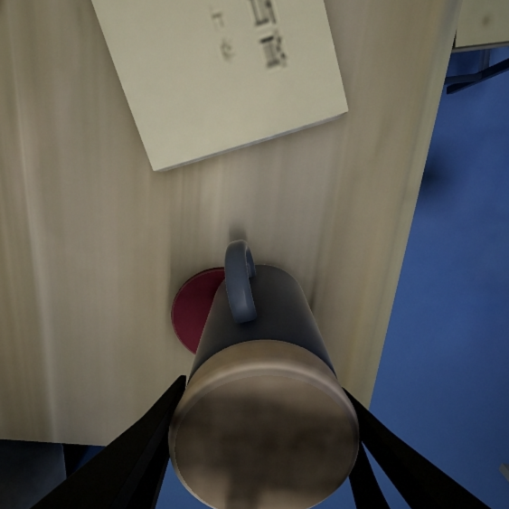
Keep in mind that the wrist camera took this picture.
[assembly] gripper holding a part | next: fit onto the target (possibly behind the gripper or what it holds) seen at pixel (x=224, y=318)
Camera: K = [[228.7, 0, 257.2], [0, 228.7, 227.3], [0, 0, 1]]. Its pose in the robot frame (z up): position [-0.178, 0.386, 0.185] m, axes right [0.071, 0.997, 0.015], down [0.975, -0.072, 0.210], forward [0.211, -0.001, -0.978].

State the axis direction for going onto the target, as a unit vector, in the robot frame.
[0.00, 0.00, -1.00]

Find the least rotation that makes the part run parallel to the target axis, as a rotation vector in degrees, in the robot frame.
[0, 0, 0]

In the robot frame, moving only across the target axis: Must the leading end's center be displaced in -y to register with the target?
yes

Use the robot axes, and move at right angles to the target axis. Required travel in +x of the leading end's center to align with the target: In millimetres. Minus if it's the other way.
9.0

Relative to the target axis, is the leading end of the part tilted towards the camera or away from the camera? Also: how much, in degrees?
0°

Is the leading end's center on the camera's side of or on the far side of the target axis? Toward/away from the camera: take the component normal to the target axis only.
camera's side

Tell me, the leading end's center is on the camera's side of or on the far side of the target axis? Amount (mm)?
14.3 mm to the camera's side

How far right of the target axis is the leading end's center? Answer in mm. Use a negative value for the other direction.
29.9

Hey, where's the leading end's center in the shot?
[259, 307]

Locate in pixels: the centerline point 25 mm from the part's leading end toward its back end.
[260, 326]

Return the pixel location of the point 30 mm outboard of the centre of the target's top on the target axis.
[218, 342]

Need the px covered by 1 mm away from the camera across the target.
1.0

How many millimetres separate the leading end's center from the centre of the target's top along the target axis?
1.8 mm

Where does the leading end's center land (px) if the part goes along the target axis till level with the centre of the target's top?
[259, 306]
